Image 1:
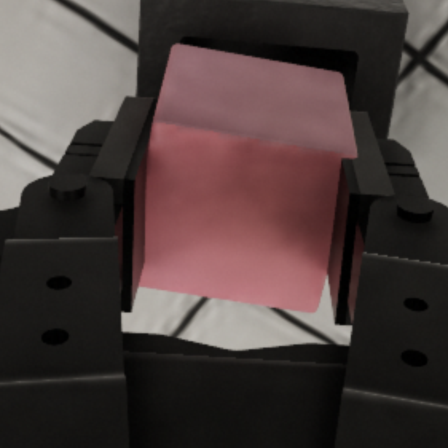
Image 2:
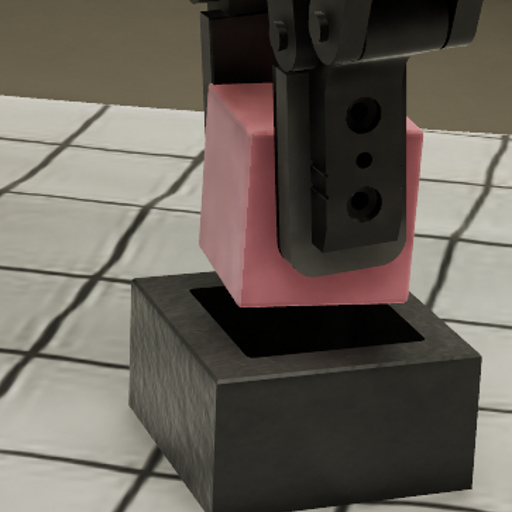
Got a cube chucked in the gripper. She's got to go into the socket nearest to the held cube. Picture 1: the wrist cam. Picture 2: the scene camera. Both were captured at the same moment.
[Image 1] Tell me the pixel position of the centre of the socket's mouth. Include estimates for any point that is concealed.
(261, 122)
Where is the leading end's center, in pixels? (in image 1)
(243, 129)
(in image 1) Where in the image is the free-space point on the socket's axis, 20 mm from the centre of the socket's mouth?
(262, 169)
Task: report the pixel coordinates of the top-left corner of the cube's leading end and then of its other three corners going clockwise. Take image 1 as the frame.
(172, 40), (344, 71), (308, 210), (149, 184)
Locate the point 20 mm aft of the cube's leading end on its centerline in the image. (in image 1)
(241, 183)
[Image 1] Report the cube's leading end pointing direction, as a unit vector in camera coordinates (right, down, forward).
[0.00, -0.42, 0.91]
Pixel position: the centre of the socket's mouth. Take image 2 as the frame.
(304, 314)
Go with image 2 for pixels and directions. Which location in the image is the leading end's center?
(300, 274)
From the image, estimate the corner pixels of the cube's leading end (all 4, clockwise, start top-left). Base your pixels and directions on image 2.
(197, 246), (357, 243), (409, 304), (237, 309)
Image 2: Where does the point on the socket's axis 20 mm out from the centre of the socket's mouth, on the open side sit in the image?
(309, 213)
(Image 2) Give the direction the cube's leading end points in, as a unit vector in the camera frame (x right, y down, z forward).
[-0.07, 0.94, 0.33]
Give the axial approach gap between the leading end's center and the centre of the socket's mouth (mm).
10
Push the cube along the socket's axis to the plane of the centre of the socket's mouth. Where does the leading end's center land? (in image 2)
(298, 322)
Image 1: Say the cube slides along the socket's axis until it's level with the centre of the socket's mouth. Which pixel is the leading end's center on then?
(244, 108)
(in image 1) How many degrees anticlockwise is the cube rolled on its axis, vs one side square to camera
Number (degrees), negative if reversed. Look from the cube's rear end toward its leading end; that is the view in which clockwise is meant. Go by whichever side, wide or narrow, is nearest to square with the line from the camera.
-8
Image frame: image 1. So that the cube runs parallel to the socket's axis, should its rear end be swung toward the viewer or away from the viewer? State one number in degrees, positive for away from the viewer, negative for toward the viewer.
-2
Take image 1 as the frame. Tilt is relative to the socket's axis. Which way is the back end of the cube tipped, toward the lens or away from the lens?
Away from the lens
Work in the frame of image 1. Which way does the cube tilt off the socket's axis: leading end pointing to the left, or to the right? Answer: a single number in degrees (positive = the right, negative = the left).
0
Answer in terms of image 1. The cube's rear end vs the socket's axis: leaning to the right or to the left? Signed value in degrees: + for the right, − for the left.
0
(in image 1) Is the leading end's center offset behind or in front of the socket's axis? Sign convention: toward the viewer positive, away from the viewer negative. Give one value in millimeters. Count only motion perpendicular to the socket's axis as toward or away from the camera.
3
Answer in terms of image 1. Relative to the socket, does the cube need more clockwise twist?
No.
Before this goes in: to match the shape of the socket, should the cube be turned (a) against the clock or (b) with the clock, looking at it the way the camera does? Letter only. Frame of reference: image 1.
a
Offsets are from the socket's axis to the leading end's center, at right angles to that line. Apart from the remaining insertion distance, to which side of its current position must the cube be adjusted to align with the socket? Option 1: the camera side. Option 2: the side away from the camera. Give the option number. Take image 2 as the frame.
2
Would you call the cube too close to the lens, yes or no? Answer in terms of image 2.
Yes
